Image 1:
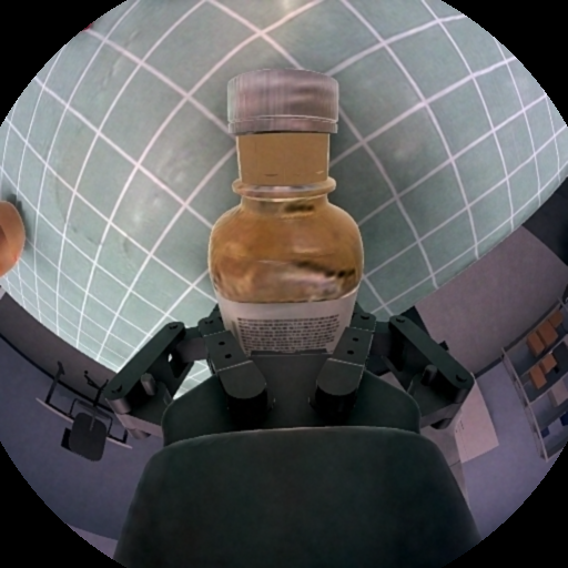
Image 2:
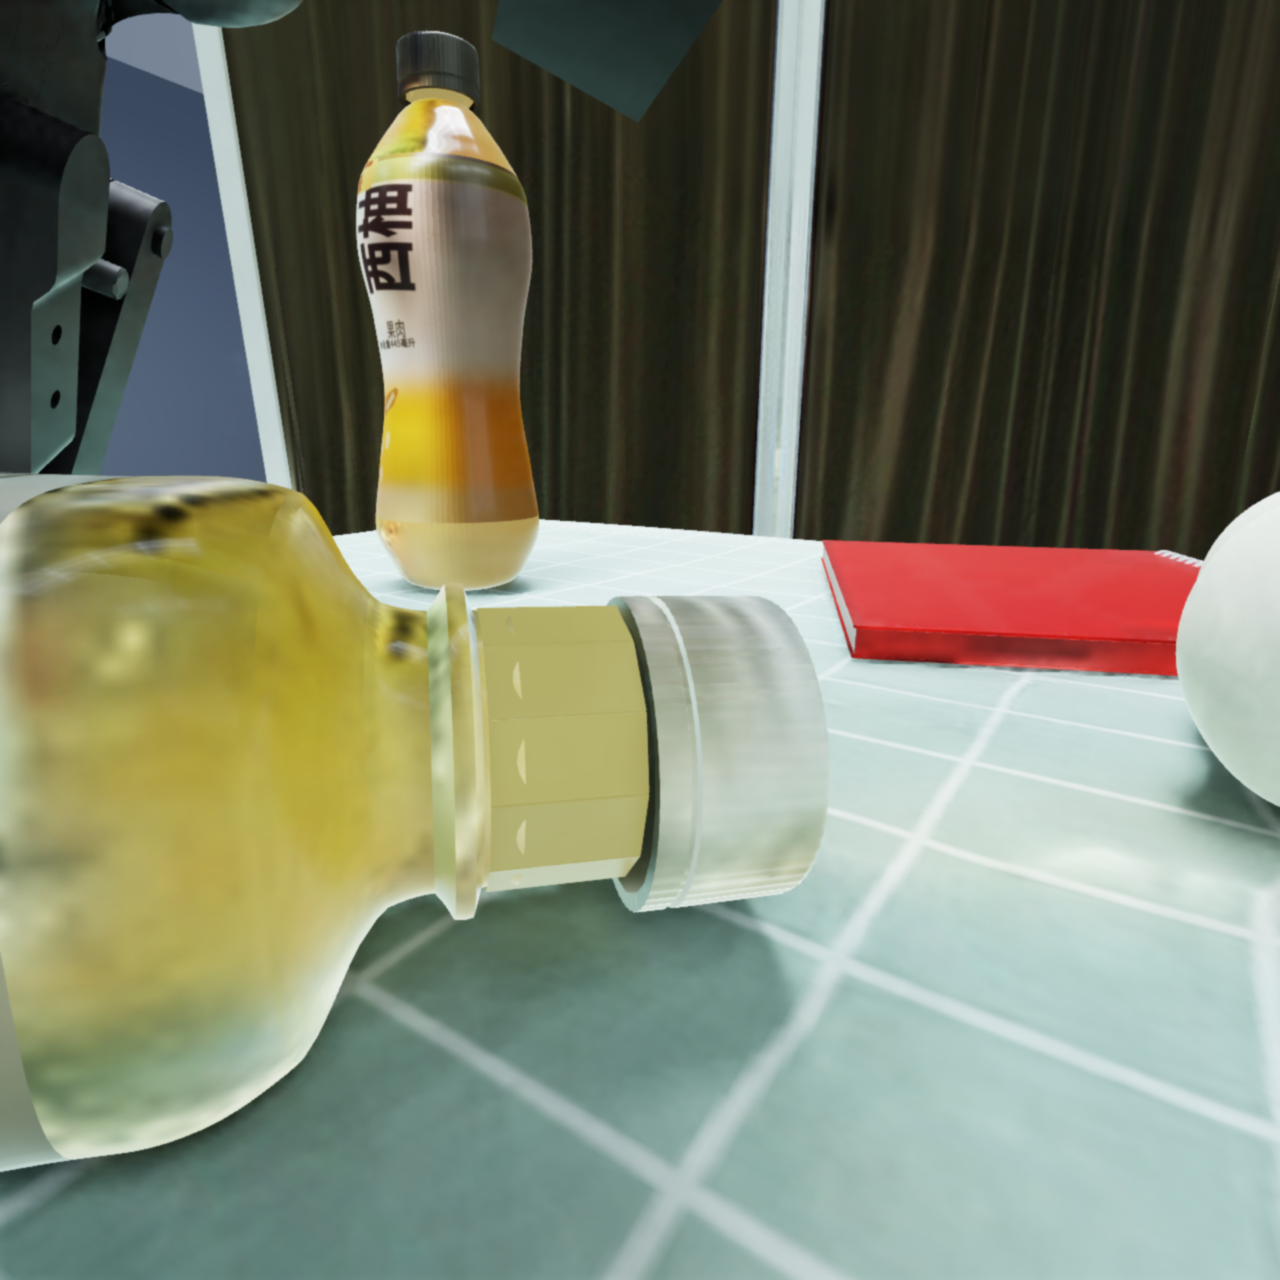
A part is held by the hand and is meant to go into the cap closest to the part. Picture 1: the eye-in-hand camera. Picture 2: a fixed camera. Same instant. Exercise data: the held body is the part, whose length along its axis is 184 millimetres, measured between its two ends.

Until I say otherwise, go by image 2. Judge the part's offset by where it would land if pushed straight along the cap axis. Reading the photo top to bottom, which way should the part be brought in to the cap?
Toward the bottom
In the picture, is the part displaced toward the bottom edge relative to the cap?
No
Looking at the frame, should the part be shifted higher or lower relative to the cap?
Lower
